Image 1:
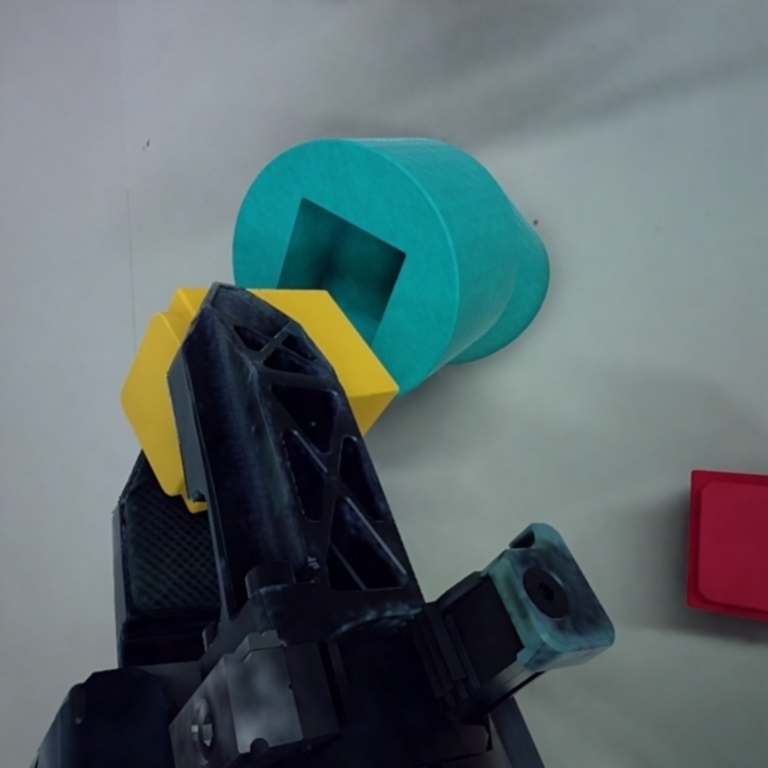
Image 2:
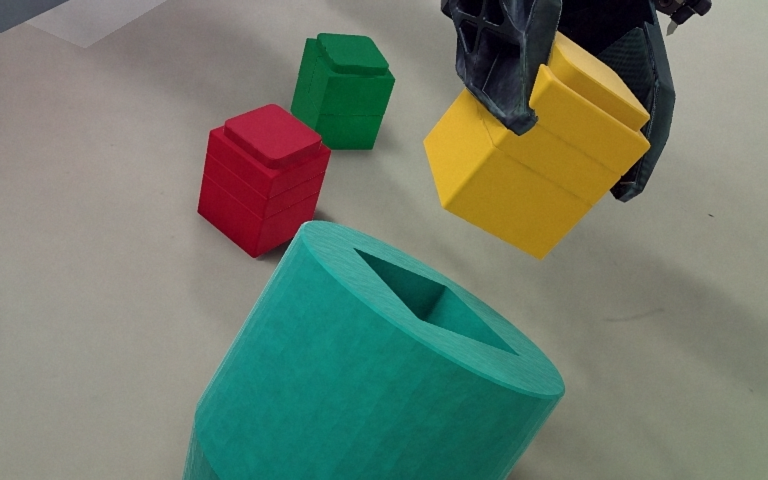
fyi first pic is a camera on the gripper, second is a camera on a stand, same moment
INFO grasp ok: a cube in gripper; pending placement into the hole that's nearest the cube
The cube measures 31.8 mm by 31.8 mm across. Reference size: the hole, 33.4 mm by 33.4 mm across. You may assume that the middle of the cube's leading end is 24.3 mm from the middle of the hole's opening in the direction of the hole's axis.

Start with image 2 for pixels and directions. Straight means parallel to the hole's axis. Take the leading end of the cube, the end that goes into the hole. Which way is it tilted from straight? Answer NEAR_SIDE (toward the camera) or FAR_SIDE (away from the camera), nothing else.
FAR_SIDE
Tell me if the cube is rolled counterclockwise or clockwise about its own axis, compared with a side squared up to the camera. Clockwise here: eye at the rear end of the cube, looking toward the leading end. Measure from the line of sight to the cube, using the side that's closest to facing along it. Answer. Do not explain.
Counterclockwise
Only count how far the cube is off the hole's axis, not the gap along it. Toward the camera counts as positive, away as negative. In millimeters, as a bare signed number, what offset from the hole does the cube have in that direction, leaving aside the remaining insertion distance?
-22.6
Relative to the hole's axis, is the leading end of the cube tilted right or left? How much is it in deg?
8.3° left
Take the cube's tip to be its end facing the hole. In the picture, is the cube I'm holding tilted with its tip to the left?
Yes
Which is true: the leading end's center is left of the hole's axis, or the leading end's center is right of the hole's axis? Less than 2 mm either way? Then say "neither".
Left
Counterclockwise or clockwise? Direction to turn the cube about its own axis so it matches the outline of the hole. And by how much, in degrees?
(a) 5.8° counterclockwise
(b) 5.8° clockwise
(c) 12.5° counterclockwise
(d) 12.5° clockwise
c
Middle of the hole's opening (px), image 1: (334, 281)
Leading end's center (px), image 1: (328, 383)
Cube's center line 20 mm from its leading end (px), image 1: (260, 392)
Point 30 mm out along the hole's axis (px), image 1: (264, 306)
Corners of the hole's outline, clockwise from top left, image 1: (302, 196), (407, 253), (364, 362), (271, 305)
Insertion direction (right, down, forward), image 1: [0.47, -0.33, 0.82]
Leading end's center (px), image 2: (480, 198)
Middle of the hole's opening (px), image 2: (434, 300)
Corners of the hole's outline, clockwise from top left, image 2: (351, 246), (447, 286), (521, 356), (418, 319)
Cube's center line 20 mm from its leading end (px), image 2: (531, 140)
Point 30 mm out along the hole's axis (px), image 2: (504, 192)
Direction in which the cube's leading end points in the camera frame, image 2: [-0.56, 0.69, 0.45]
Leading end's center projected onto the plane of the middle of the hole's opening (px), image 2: (431, 277)
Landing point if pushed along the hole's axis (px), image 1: (377, 354)
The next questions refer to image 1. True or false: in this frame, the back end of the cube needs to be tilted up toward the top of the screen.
False
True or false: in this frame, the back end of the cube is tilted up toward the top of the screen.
True
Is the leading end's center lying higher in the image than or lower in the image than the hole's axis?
Lower
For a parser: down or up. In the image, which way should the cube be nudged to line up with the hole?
up
